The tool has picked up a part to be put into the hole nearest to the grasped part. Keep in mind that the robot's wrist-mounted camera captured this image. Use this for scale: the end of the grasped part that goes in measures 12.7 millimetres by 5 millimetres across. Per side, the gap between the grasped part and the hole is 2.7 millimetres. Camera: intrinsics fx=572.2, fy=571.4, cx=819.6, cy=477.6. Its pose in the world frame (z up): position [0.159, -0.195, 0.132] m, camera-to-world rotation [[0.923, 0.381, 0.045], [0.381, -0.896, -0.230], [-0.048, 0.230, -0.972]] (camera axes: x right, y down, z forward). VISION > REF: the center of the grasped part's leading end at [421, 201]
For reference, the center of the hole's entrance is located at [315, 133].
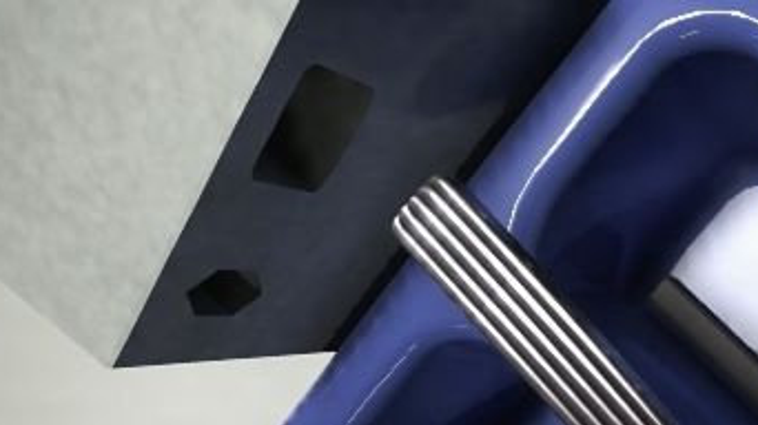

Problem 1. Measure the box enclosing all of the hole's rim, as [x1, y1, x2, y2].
[252, 66, 371, 191]
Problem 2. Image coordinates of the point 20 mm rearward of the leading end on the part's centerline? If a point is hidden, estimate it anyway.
[525, 317]
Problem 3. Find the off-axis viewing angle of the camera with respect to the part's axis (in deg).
63
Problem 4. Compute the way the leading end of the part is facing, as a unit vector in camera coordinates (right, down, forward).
[-0.62, -0.76, -0.20]
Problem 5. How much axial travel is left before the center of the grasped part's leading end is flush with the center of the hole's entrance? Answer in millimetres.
15.0 mm
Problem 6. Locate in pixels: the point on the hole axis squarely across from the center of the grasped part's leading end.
[404, 216]
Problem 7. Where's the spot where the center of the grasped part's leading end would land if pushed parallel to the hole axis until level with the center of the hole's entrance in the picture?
[333, 118]
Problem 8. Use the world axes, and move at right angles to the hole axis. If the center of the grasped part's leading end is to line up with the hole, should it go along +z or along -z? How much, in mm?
1.0 mm +z
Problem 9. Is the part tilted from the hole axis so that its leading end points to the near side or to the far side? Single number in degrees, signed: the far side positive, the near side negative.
-5
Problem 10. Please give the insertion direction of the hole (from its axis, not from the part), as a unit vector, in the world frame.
[-0.93, 0.38, 0.00]
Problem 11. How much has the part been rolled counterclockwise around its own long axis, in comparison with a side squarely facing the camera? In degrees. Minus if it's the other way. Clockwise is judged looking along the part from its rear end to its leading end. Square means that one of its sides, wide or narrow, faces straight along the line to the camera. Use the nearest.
25
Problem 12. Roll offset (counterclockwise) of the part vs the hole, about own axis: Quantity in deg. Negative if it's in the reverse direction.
-1
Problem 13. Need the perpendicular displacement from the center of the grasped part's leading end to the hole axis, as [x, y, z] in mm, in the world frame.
[-1.1, -2.8, 1.0]
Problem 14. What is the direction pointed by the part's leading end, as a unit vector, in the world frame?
[-0.87, 0.48, 0.05]
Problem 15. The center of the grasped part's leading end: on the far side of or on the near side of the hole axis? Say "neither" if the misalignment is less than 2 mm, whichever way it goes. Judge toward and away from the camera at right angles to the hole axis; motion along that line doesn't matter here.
neither
